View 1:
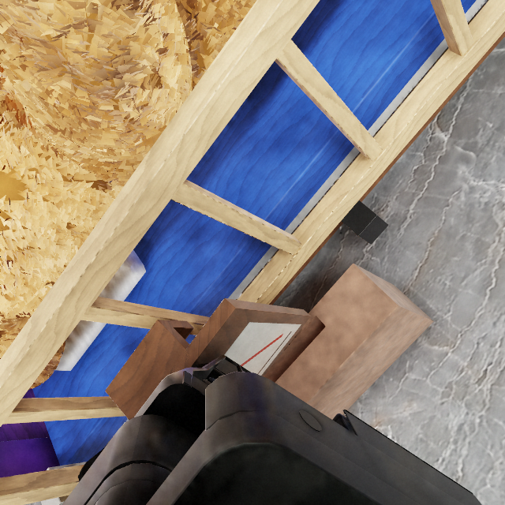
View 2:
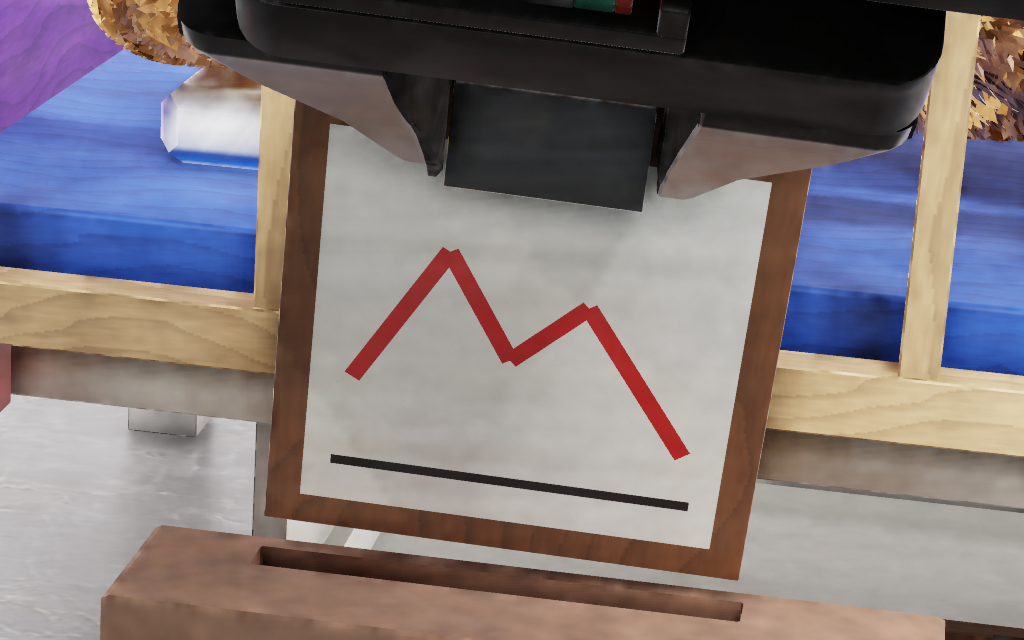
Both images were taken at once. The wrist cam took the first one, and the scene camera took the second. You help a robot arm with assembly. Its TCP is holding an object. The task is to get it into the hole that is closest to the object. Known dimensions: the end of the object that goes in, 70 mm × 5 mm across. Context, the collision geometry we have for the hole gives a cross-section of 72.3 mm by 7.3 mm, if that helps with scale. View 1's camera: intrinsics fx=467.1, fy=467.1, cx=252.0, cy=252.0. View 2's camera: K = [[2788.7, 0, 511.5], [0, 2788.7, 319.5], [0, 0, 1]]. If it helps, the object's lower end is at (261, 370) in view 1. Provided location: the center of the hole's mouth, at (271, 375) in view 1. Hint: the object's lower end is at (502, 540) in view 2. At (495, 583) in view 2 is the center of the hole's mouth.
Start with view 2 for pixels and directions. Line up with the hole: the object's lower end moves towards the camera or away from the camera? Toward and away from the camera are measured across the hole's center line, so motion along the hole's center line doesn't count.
Towards
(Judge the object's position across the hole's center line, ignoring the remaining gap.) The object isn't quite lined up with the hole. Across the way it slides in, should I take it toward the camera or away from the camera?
toward
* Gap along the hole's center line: 6 mm
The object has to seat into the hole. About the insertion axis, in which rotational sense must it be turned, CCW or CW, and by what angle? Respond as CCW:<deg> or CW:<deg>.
CW:5
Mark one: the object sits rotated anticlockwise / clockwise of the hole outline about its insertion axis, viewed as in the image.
anticlockwise
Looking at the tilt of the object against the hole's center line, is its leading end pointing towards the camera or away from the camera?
Away
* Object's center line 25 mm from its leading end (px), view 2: (520, 395)
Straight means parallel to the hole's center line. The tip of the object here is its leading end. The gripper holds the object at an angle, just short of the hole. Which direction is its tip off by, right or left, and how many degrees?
Left, 3 degrees
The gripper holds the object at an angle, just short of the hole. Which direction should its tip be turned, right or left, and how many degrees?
Right, 3 degrees
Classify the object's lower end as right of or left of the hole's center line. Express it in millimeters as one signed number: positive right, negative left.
1
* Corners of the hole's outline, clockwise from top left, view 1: (315, 315), (325, 326), (229, 433), (221, 420)
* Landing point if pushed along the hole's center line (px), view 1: (268, 371)
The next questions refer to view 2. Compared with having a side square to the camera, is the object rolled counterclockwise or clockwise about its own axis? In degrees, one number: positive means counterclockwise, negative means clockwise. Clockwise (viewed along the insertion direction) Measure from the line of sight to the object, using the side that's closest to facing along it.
-1
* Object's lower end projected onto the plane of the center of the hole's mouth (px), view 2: (499, 576)
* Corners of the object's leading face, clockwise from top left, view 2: (271, 498), (736, 562), (736, 581), (265, 517)
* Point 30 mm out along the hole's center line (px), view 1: (233, 374)
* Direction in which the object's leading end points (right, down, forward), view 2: [-0.11, 0.86, 0.50]
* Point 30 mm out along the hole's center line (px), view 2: (508, 389)
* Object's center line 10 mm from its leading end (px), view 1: (253, 372)
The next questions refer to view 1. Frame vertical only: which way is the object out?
Toward the top
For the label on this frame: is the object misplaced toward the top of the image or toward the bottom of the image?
Top
